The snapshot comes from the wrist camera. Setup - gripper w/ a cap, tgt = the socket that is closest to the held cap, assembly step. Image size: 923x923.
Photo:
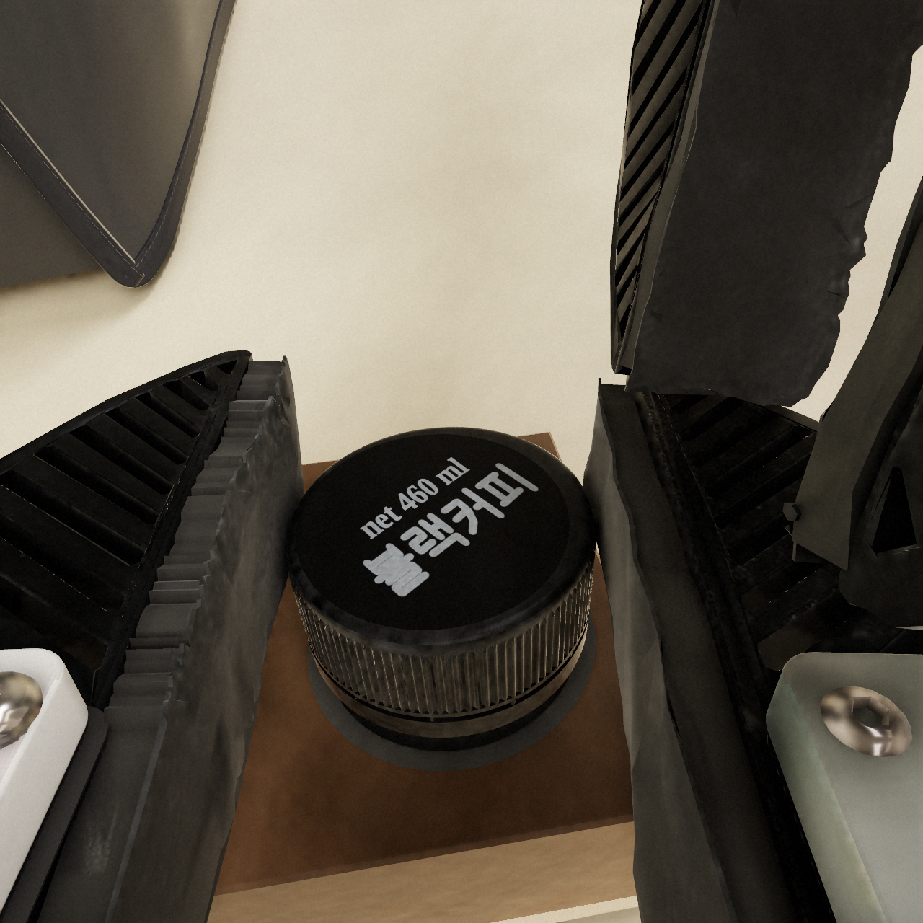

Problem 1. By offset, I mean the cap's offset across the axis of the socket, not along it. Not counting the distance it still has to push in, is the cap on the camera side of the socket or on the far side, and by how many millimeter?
On the camera side, 8 mm.
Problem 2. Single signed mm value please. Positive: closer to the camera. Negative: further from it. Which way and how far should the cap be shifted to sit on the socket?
-8
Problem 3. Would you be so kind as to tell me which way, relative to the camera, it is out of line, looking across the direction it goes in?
Toward the camera
